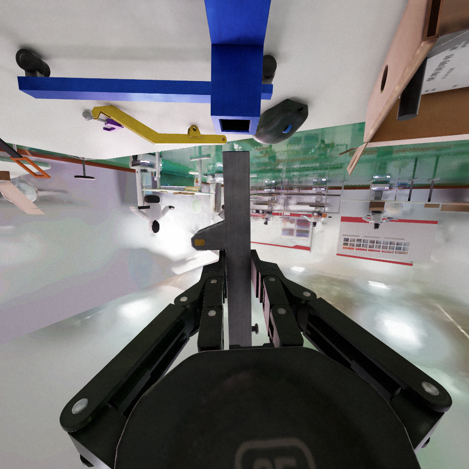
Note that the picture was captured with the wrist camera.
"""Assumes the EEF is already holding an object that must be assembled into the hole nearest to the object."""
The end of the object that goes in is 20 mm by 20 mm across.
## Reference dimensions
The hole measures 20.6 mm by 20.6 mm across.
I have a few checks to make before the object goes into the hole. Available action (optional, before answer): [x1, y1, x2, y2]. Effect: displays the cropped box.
[130, 100, 310, 280]
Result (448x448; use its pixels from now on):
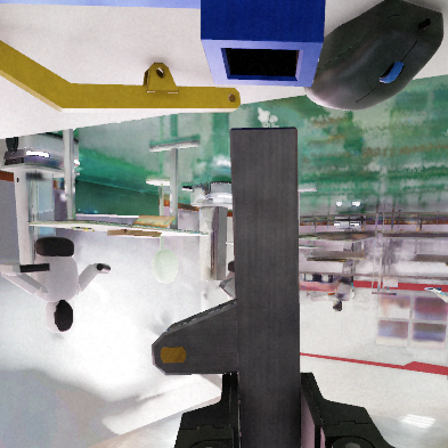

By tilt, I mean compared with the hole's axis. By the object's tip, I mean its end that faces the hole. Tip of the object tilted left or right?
Left

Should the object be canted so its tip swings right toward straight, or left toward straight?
Right

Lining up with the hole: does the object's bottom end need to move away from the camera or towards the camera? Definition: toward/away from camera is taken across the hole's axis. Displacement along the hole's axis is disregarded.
Towards

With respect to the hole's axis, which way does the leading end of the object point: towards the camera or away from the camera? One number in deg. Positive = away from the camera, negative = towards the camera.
0

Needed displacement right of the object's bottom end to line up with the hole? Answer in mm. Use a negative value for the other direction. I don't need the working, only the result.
-1

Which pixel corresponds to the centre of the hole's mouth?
(262, 65)

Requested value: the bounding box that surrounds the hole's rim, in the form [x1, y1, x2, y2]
[222, 48, 301, 80]

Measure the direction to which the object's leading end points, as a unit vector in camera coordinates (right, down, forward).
[-0.03, -0.98, -0.17]

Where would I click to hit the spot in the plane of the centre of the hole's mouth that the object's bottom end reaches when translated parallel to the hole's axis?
(264, 74)

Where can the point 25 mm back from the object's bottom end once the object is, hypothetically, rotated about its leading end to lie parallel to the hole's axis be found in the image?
(259, 217)
